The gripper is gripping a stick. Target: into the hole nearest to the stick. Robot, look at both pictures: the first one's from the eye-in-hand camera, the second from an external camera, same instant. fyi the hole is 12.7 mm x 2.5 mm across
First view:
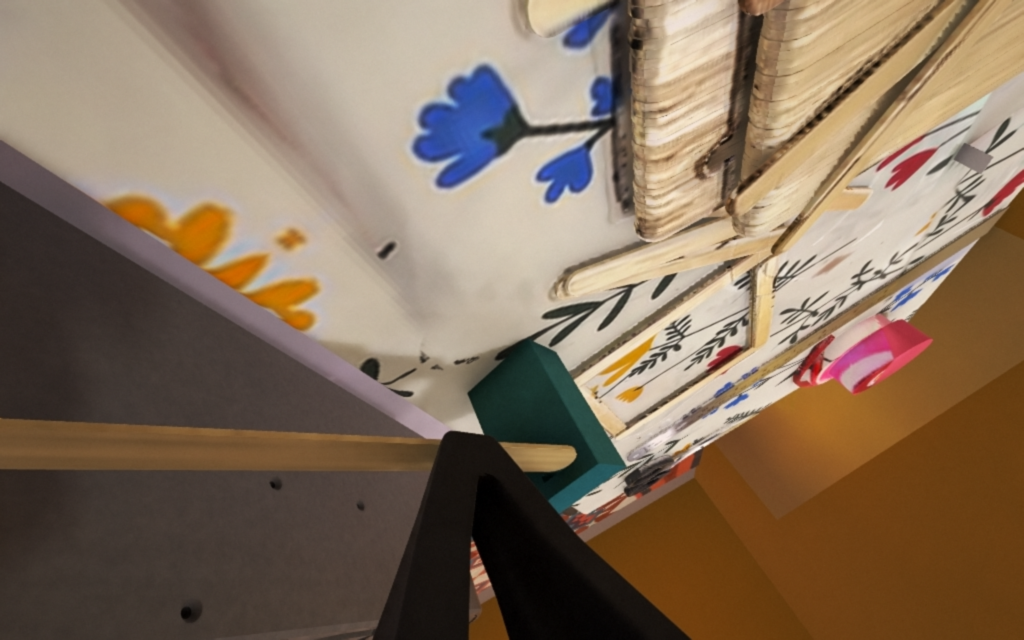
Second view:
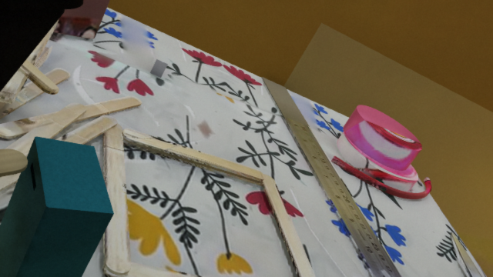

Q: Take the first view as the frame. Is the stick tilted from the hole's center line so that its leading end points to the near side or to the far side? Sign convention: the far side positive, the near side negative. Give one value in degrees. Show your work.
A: If it were straight, the stick would be seen about 29° from end-on
It's seen about 49° from end-on
Its back end leans 49 - 29 = 20° to the far side, so its leading end points to the near side
Final answer: -20
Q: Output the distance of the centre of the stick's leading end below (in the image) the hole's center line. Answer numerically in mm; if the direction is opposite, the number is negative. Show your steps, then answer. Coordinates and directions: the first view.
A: Leading end at x=572, y=459, hole at x=556, y=469
Gap along the axis ≈ 2.0 mm
Pushed straight in, it lands at x=575, y=459
Its miss has a component of 11.7 px toward the top of the picture
Scale that way ≈ 3.22 px/mm
Offset = 11.7 / 3.22 = 3.6 mm
Final answer: -3.6
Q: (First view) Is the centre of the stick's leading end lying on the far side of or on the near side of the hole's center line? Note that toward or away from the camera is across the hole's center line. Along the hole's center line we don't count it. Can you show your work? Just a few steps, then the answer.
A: The first view: leading end at x=572, y=459, hole at x=556, y=469
The second view: leading end at x=26, y=158, hole at x=33, y=176
Let g be the gap along the axis, d the offset away from the first view's camera, and s the offset downward in the first view
s ≈ -3.6 mm
In the first view it looks -5.0 mm out along the axis: 0.52 g + 0.85 d + 0.02 s = -5.0
In the second view it looks 3.3 mm out along the axis: 0.97 g - 0.07 d - 0.24 s = 3.3
Solving: g = 2.0 mm, d = -7.0 mm
Final answer: near side
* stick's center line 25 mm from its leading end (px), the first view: x=506, y=457
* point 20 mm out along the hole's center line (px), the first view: x=521, y=467
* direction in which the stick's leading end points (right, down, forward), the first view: [0.84, 0.19, 0.51]
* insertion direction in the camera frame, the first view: [0.61, 0.31, 0.73]
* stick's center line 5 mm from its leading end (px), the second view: x=11, y=161
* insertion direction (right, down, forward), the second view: [0.79, 0.18, 0.58]
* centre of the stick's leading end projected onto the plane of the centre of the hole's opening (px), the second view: x=31, y=159
